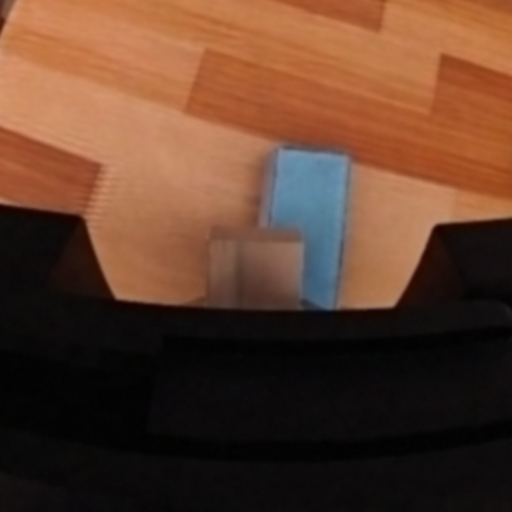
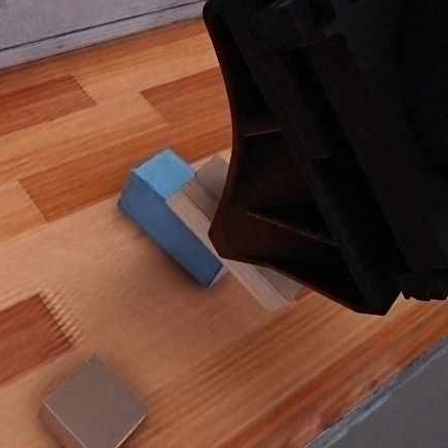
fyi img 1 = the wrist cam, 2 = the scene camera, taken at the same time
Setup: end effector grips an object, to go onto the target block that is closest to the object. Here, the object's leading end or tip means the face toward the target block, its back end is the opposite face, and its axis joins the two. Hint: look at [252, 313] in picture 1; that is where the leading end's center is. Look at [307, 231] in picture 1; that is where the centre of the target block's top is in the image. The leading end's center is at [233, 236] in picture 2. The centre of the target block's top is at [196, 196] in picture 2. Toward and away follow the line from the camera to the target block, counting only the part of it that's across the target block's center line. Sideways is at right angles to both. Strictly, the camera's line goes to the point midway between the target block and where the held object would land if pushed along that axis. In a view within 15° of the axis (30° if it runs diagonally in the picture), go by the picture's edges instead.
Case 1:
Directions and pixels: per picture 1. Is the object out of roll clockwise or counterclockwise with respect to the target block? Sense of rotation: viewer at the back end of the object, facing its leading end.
Counterclockwise

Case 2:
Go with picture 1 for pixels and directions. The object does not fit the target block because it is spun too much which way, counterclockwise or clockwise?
counterclockwise

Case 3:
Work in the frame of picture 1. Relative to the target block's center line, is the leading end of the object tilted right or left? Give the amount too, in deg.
Right, 8°

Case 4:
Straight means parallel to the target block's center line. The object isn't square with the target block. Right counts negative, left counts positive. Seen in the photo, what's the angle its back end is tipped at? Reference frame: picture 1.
8°

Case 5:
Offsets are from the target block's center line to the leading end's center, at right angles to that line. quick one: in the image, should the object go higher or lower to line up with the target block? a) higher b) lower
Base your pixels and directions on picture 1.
a

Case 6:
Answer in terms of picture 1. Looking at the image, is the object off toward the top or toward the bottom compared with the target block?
It's off toward the bottom of the image.

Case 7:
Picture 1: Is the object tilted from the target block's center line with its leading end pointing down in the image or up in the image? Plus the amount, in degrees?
Up, 15°

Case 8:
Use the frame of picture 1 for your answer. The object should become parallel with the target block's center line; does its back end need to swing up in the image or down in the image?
Up
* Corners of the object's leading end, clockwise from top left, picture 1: [210, 224], [301, 227], [291, 388], [208, 385]
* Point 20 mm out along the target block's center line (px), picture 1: [321, 233]
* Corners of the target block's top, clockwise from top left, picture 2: [129, 168], [167, 145], [265, 226], [229, 256]
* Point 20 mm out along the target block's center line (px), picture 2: [211, 168]
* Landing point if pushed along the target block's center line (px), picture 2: [220, 256]
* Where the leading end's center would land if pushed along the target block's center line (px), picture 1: [247, 305]

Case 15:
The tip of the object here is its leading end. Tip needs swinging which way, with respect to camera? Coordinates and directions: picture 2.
Toward the camera.

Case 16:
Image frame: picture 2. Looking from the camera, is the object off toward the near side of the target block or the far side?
Near side
